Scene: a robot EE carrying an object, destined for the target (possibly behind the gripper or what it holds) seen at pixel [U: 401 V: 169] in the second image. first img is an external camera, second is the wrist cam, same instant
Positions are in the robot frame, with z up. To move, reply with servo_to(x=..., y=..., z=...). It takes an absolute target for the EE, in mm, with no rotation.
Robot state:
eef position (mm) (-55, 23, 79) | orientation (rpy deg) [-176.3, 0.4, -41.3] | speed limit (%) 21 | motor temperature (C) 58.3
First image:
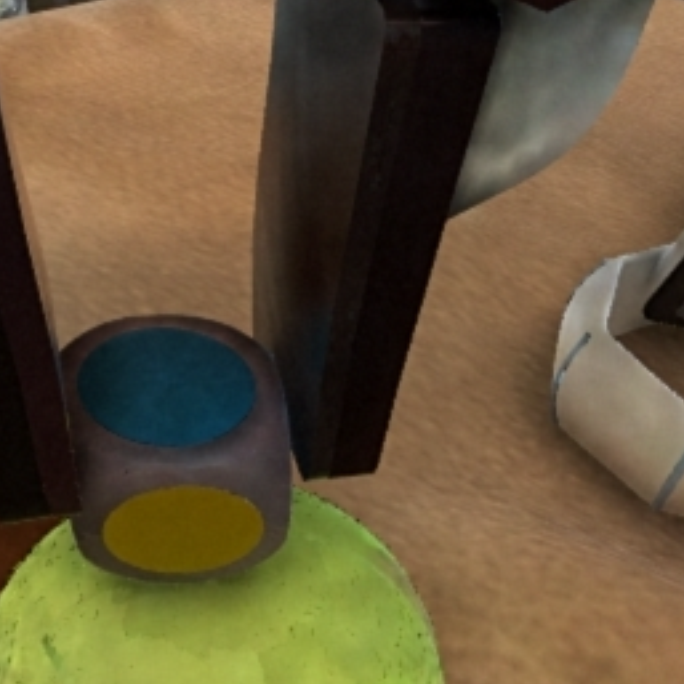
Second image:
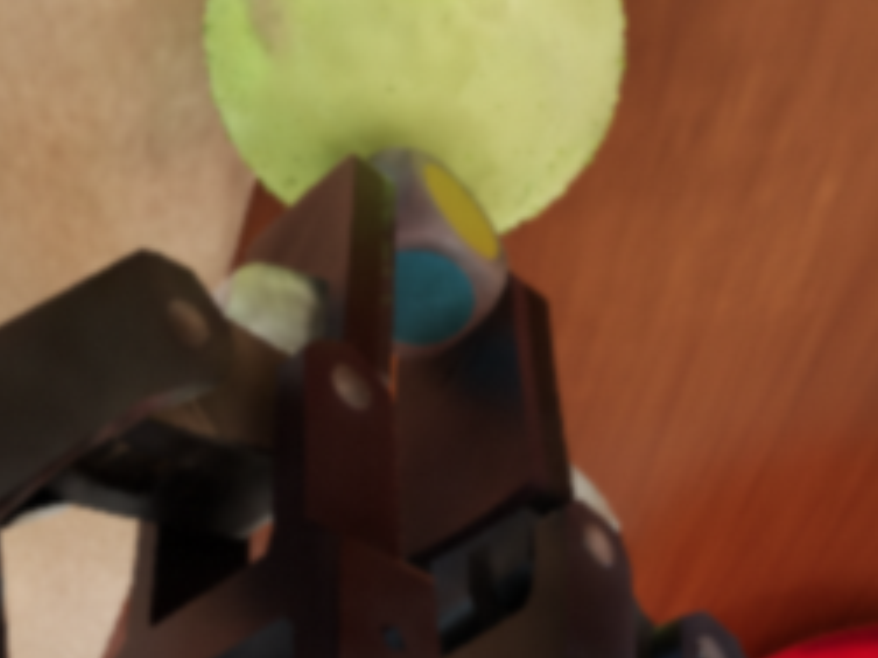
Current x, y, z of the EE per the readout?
(-55, 23, 79)
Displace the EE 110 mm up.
servo_to(x=-55, y=23, z=189)
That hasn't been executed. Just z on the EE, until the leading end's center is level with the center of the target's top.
servo_to(x=-55, y=23, z=76)
